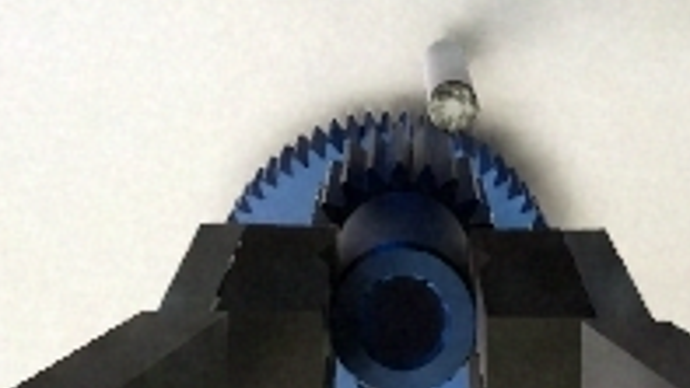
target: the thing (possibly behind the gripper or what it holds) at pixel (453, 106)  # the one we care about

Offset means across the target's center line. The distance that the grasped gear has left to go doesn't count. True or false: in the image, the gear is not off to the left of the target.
False
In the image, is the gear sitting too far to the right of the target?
No
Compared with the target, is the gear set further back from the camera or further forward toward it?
Further back
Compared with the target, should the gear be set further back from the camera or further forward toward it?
Further forward
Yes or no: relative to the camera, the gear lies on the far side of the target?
Yes
